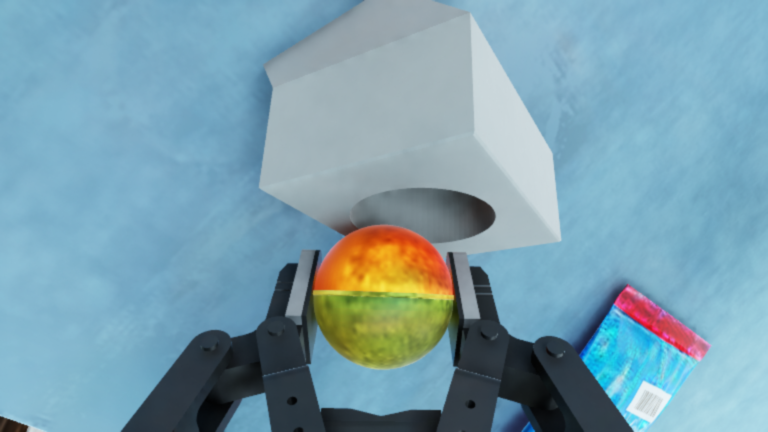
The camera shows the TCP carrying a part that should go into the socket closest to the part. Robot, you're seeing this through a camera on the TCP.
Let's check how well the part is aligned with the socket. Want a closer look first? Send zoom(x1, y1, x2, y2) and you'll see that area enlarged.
zoom(140, 12, 560, 432)
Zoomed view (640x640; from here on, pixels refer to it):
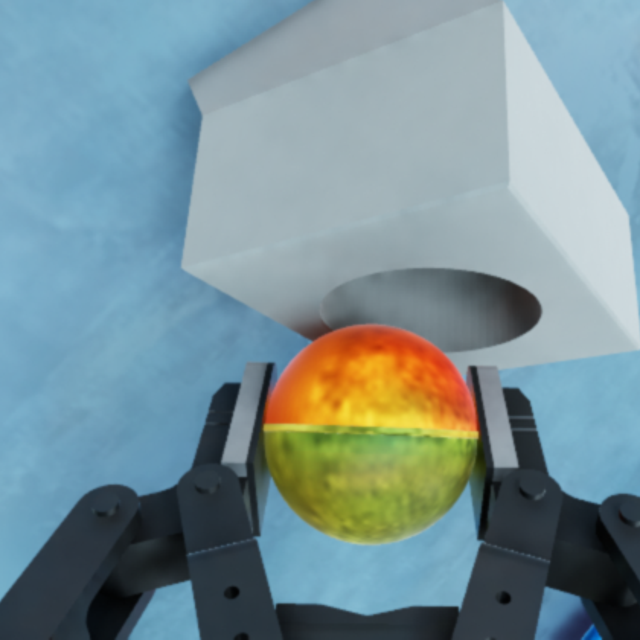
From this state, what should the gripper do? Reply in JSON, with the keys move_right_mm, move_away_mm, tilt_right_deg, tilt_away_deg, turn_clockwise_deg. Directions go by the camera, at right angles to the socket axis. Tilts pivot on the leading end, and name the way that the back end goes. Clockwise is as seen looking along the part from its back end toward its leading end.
{"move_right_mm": 12.7, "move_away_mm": -2.1, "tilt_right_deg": 0, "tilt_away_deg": -13, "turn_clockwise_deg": 0}
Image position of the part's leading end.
(374, 325)
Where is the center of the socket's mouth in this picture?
(429, 316)
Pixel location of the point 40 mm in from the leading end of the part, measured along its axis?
(368, 500)
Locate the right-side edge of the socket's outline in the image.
(540, 318)
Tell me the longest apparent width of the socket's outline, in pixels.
221 px
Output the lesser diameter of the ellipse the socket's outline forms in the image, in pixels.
85 px
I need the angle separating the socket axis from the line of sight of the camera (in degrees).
68°
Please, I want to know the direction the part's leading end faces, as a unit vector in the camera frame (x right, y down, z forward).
[0.04, -0.99, 0.16]
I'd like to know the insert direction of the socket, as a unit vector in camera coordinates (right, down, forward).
[0.04, -0.92, 0.39]
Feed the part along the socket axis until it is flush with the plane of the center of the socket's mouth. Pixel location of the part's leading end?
(375, 318)
